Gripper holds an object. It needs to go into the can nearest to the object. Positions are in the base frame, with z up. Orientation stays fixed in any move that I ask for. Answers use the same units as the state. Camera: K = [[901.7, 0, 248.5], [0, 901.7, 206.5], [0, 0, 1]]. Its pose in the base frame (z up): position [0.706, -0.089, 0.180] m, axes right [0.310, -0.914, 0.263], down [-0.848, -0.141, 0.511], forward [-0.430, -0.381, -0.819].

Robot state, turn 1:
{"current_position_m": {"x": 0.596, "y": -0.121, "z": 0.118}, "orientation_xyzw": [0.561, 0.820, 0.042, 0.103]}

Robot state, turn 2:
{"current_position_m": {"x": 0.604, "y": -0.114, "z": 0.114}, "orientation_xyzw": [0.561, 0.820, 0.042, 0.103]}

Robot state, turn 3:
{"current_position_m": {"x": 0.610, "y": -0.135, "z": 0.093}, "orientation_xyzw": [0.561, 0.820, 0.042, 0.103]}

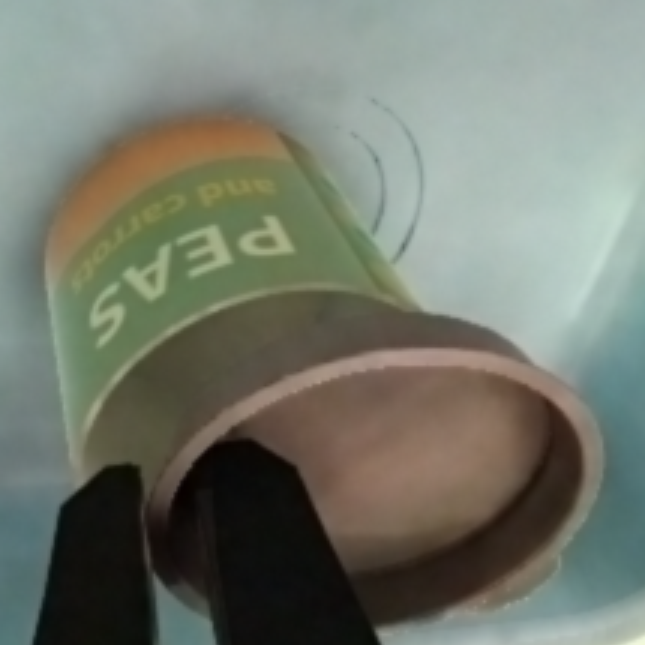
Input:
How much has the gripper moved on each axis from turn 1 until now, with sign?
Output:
{"x": 0.014, "y": -0.014, "z": -0.025}
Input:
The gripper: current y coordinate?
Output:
-0.135 m
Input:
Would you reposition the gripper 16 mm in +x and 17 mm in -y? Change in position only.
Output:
{"x": 0.016, "y": -0.017, "z": 0.000}
